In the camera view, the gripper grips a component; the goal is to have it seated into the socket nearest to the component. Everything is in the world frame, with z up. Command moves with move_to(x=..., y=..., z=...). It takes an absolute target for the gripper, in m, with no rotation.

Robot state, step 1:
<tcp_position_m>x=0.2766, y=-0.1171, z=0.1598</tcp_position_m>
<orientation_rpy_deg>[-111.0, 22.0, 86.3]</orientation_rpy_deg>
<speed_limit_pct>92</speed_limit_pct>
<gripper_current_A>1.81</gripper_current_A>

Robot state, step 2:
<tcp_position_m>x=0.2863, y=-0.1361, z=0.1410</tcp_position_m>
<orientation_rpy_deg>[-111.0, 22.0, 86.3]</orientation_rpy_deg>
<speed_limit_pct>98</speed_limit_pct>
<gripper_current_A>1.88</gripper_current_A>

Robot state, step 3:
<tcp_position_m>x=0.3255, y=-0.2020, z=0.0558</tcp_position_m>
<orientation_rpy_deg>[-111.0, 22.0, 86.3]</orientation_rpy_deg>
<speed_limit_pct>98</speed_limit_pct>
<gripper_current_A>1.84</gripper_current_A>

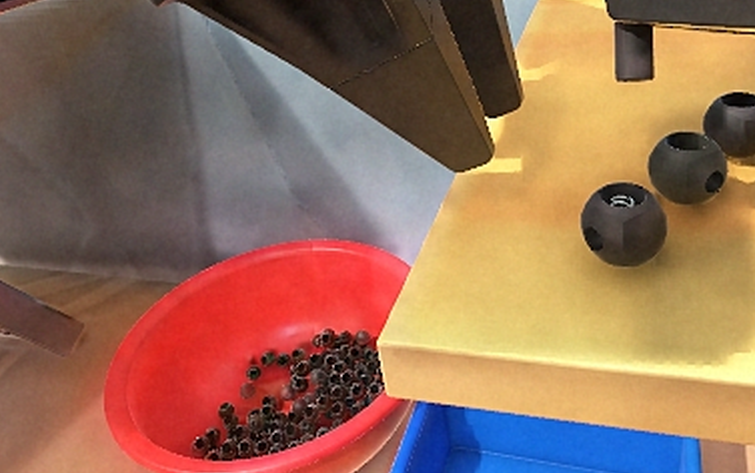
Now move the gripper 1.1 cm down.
move_to(x=0.3255, y=-0.2020, z=0.0448)
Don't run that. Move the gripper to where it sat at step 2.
move_to(x=0.2863, y=-0.1361, z=0.1410)
